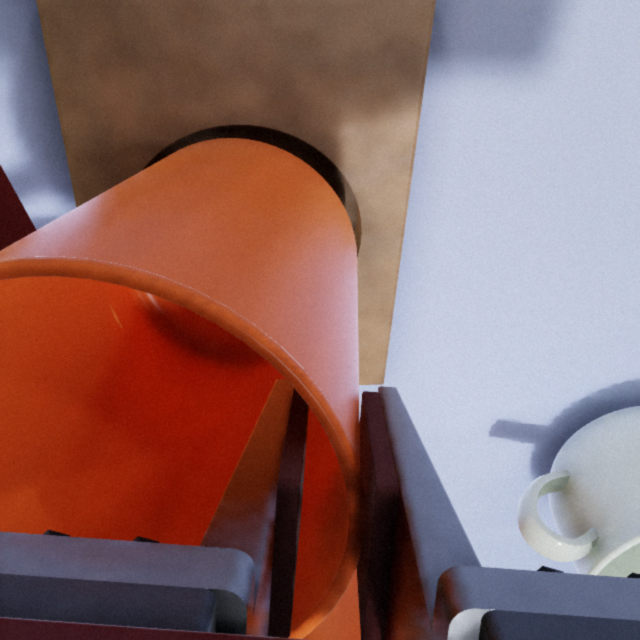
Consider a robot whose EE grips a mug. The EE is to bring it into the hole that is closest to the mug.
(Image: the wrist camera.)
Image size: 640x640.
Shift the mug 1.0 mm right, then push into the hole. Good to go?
Not yet. Swing the mug's tail end 10.4° right and 9.9° farther from the camera, pivoting on its leading end. Then make that move, and guide it straight in.
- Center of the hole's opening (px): (244, 237)
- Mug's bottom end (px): (240, 255)
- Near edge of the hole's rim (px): (251, 125)
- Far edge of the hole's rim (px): (239, 329)
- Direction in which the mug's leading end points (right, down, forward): [0.10, -0.45, 0.89]
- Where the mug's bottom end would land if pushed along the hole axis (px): (241, 237)
